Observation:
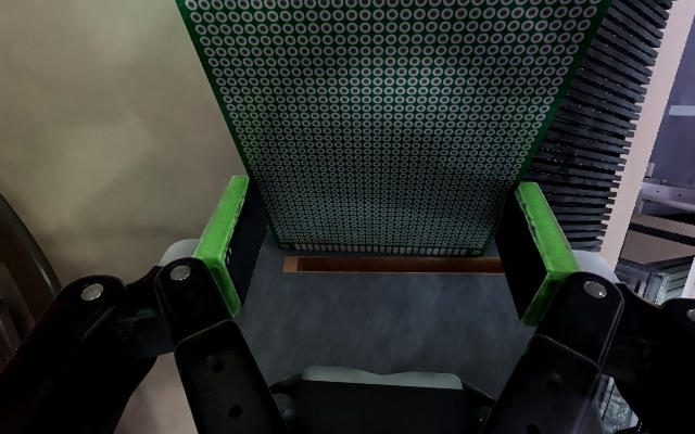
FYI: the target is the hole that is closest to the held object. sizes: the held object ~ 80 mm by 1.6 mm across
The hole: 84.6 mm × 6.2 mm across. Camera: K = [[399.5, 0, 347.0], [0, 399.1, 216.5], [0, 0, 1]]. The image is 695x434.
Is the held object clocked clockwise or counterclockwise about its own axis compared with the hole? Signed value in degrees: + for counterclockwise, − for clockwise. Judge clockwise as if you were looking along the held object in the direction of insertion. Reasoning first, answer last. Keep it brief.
Across its leading end, its midline runs from (279, 247) to (482, 254)
Matched to the hole, that would run from (279, 250) to (482, 252)
So it's rolled about 1° clockwise
=> -1
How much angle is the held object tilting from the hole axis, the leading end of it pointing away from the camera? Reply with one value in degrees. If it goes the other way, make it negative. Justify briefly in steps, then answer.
Leading end at (379, 251)
50 mm back along its center line: (381, 170)
If it were straight, that would be at (379, 169)
The difference has a component of 0.2 px closer to the camera
At about 2.69 px/mm, that's 0.2 / 2.69 = 0.1 mm
Its rear end leans asin(0.1 / 50) = 0° that way
=> 0
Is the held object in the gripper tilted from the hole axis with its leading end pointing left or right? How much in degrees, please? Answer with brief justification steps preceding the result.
Leading end at (379, 251)
50 mm back along its center line: (381, 170)
If it were straight, that would be at (379, 169)
The difference has a component of 2.3 px right
At about 3.47 px/mm, that's 2.3 / 3.47 = 0.7 mm
Its rear end leans asin(0.7 / 50) = 1° that way, so its leading end points left
=> left, 1°
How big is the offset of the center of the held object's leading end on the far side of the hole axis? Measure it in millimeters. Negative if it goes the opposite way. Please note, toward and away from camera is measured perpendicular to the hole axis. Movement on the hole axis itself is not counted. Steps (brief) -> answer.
Leading end at (379, 251), hole at (405, 265)
Gap along the axis ≈ 1.5 mm
Pushed straight in, it lands at (379, 253)
Its miss has a component of 10.2 px farther from the camera
Scale that way ≈ 2.28 px/mm
Offset = 10.2 / 2.28 = 4.5 mm
=> 4.5
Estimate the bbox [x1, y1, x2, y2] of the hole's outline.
[296, 257, 518, 273]
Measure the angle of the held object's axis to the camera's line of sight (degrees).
28°
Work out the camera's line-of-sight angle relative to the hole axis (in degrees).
26°
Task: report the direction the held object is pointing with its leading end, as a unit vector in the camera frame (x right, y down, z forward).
[0.05, 0.54, 0.84]
